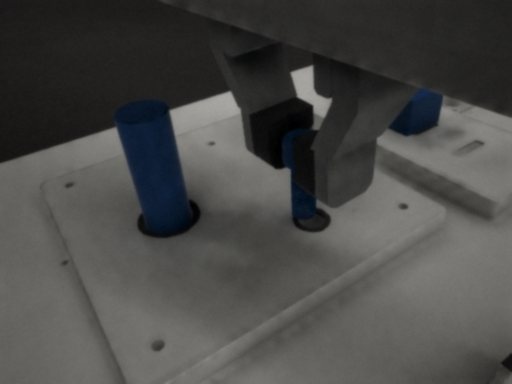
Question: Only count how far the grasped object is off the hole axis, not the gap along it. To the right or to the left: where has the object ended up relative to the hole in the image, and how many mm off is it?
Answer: To the left, 3 mm
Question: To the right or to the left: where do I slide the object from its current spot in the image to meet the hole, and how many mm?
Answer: To the right, 3 mm
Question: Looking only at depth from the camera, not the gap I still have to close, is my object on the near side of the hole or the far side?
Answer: It's on the far side.
